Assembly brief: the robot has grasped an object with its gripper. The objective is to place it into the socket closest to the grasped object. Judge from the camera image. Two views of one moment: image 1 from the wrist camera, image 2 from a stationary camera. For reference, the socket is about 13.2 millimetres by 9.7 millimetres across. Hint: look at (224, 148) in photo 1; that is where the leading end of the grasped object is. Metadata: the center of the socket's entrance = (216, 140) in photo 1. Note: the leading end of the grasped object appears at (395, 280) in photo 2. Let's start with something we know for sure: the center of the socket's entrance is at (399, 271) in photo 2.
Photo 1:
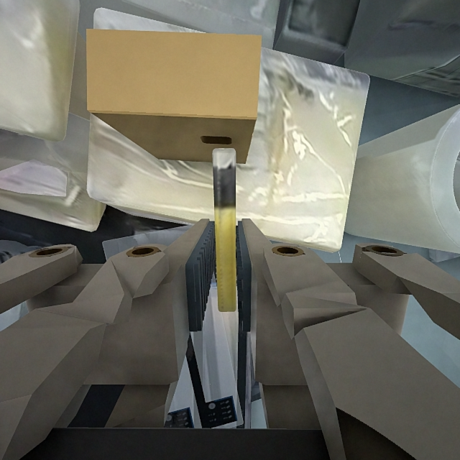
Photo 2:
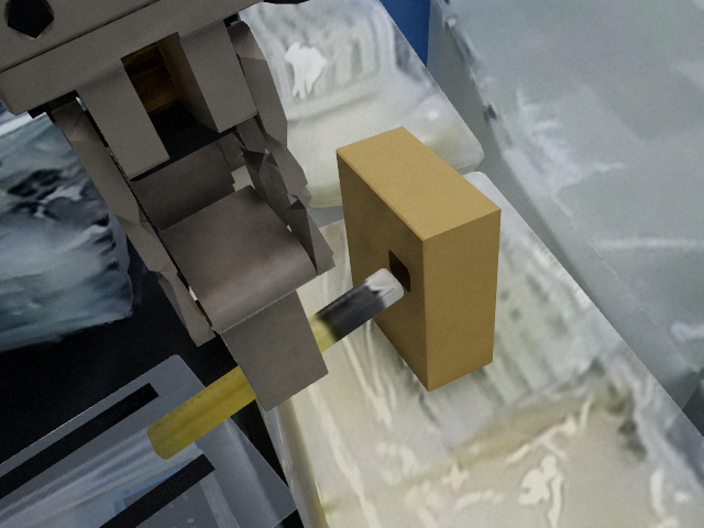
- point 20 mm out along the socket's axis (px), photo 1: (214, 187)
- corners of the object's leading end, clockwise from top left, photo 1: (212, 148), (235, 147), (235, 148), (213, 148)
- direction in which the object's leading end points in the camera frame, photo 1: [-0.01, -0.95, -0.32]
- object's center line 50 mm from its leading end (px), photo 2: (254, 377)
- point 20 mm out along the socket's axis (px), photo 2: (340, 295)
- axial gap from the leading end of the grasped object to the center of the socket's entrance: 3.4 mm
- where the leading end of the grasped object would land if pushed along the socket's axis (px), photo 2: (405, 276)
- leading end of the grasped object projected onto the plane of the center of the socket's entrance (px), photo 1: (224, 140)
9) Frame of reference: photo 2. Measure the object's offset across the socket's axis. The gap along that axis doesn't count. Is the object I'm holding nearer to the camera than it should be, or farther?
It's nearer than it should be.
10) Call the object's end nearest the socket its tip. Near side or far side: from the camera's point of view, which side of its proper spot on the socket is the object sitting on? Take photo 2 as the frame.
Near side
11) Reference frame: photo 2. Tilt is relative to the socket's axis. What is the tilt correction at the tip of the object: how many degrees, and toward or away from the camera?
7.4° away from the camera
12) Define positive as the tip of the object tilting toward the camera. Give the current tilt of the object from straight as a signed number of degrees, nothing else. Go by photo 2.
7.4
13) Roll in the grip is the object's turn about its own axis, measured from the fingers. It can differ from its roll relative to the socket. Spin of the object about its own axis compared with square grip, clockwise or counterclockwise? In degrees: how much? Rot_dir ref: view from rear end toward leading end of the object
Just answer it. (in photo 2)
clockwise, 0.2°
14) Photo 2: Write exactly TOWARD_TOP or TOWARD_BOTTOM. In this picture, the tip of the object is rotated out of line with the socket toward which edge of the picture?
TOWARD_TOP
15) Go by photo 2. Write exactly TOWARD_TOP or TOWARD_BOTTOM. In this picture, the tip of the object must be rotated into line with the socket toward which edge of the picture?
TOWARD_BOTTOM
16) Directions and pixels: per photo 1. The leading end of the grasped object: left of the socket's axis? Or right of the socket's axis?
right
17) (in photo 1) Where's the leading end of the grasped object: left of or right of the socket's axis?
right
